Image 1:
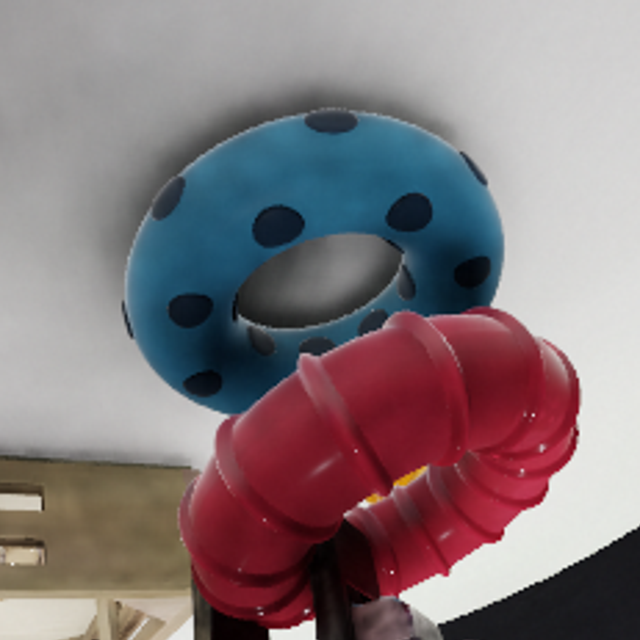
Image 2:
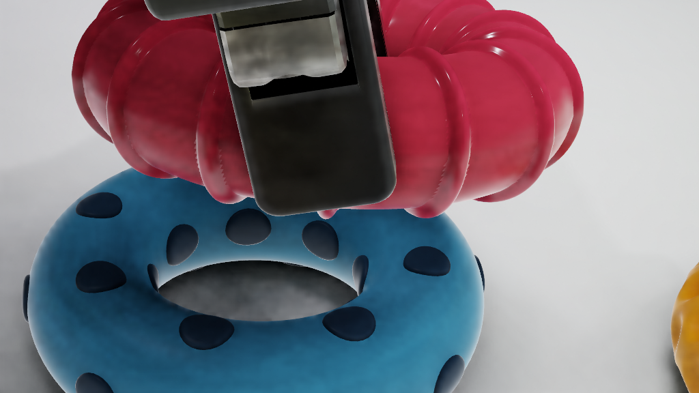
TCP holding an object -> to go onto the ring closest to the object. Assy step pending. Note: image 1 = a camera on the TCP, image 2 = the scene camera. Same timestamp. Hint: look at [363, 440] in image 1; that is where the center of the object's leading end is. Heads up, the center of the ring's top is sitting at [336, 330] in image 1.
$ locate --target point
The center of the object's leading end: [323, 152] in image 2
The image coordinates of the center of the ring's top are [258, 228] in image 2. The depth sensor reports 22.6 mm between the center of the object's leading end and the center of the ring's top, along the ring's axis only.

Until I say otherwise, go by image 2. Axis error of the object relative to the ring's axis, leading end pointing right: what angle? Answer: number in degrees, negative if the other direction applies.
-2.2
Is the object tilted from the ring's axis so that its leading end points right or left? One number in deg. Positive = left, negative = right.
2.2
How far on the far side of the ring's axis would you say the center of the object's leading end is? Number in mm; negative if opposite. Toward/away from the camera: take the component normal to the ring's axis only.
-7.0
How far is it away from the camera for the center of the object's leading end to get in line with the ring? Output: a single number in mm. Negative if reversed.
7.0
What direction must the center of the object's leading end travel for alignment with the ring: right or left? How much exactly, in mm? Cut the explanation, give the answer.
12.5 mm left
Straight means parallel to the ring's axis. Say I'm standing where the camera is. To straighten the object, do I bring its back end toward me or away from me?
Toward
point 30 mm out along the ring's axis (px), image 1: [372, 437]
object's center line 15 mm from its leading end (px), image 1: [392, 490]
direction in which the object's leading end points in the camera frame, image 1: [-0.39, -0.75, 0.54]
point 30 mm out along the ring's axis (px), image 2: [261, 100]
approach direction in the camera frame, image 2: [-0.06, 0.86, 0.51]
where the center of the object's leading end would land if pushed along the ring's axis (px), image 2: [318, 248]
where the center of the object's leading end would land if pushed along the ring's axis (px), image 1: [338, 366]
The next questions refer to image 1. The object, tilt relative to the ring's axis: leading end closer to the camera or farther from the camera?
farther
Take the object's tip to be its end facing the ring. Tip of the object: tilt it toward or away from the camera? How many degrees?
Toward, 1.8°
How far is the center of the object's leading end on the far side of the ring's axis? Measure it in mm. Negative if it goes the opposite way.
14.1
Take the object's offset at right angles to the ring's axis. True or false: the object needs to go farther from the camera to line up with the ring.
False
